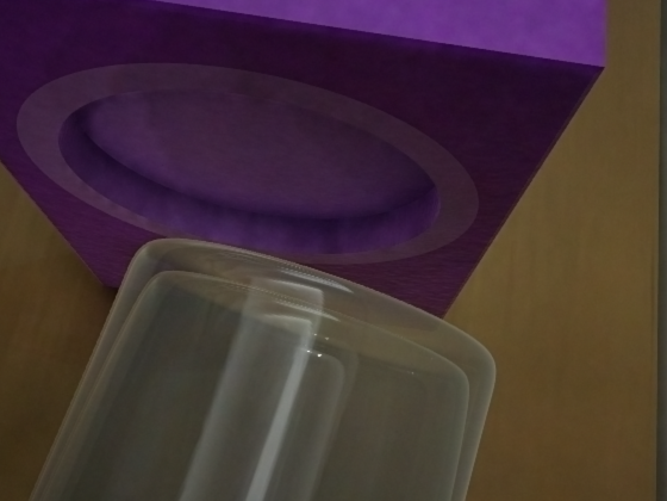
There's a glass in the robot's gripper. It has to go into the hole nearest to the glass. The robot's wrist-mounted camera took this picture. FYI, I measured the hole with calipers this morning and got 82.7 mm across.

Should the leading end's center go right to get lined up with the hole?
No

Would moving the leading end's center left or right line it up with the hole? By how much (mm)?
Left, 18.6 mm

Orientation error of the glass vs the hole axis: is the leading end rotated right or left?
Right

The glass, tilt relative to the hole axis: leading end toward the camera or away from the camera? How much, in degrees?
Toward, 8°

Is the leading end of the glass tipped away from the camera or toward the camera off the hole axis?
Toward
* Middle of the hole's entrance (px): [252, 189]
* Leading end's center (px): [321, 299]
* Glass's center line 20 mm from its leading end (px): [290, 391]
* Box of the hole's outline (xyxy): [58, 89, 439, 253]
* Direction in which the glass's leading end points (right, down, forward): [0.30, -0.92, 0.26]
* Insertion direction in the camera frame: [0.12, -0.92, 0.37]

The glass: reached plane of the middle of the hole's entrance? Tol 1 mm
No
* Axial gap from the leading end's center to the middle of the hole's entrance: 22.5 mm
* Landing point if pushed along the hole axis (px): [336, 201]
